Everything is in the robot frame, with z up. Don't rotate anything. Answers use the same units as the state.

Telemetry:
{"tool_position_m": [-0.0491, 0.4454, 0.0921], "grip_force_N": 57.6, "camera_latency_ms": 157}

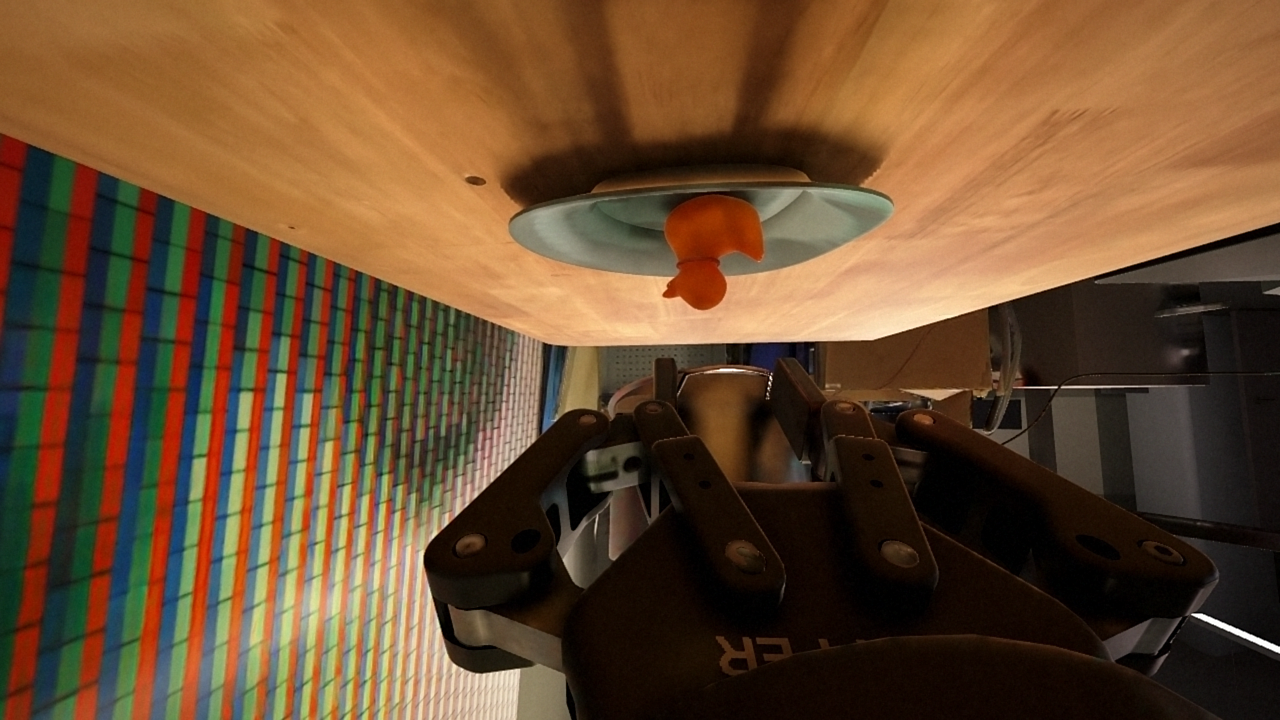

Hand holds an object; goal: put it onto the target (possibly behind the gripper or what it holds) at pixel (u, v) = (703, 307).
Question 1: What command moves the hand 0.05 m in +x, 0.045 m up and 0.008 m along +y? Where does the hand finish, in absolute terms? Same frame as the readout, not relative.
[0.0009, 0.4534, 0.1371]
